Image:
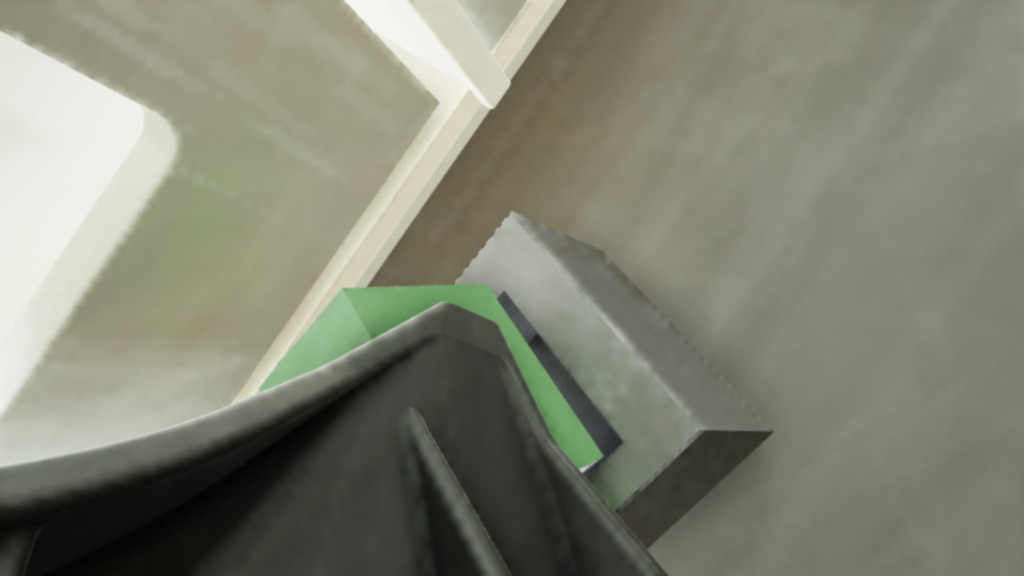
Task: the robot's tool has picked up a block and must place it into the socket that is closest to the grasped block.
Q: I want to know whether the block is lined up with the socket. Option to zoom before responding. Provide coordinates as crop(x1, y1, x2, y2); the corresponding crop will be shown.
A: crop(320, 96, 800, 576)
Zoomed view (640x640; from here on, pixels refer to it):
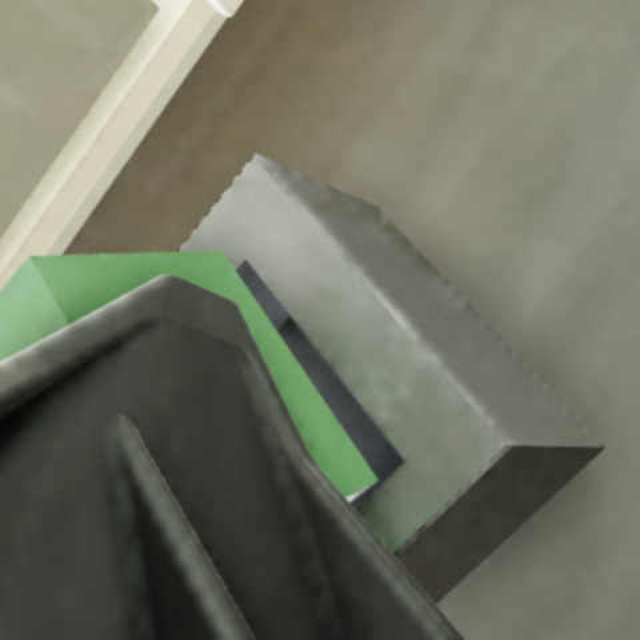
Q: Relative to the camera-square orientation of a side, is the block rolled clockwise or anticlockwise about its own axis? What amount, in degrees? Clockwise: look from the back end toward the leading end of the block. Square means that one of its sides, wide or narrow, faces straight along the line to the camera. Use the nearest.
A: Anticlockwise, 21 degrees
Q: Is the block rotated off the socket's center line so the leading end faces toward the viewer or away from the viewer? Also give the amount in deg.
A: Away, 3 degrees
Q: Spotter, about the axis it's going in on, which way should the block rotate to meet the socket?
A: Counterclockwise
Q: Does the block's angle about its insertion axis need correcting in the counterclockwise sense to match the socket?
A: Yes.
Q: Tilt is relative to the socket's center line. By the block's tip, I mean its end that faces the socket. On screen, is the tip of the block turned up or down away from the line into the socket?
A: up
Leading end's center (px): [236, 412]
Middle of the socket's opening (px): [259, 416]
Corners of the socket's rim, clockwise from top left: [245, 258], [404, 460], [275, 591], [143, 381]
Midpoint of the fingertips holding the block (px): [126, 361]
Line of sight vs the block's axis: 36 degrees
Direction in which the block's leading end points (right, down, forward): [0.55, -0.02, 0.83]
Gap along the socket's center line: 6 mm
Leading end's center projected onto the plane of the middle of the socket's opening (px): [260, 414]
